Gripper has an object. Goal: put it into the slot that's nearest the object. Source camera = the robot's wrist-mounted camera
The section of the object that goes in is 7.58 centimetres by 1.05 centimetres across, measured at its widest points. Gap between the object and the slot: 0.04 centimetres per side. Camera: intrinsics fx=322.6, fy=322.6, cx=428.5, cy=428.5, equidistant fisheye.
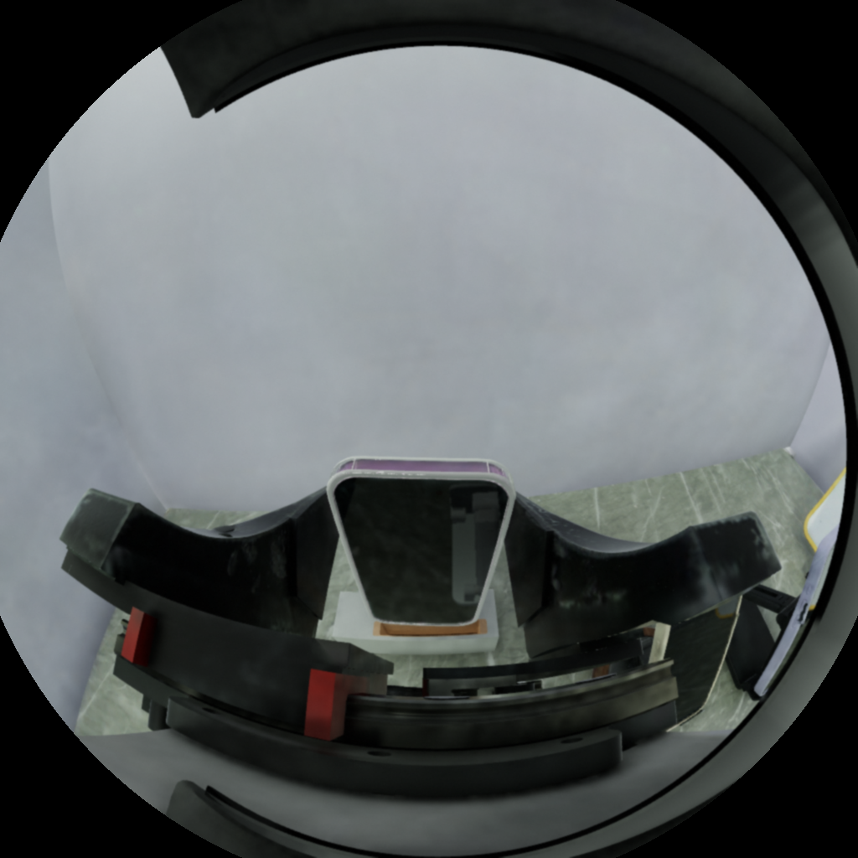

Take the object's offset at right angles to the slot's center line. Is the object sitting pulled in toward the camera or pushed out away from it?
Pushed out away from the camera, 3 mm.
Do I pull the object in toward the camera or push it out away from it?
Pull it in toward the camera, 3 mm.
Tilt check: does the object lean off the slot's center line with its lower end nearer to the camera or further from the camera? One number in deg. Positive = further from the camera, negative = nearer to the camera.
1
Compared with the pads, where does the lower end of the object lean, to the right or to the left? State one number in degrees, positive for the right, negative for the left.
0
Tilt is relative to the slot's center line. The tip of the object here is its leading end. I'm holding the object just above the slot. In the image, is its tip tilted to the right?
No
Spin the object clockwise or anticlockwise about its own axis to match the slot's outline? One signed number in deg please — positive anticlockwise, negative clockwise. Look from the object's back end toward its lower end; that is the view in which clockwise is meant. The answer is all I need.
1
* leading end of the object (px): x=423, y=619
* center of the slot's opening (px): x=429, y=629
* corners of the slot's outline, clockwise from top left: x=380, y=622, x=479, y=620, x=480, y=633, x=379, y=635
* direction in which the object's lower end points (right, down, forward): [-0.01, 0.82, 0.57]
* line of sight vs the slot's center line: 20°
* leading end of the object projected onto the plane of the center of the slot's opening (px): x=425, y=626
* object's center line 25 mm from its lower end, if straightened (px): x=419, y=606
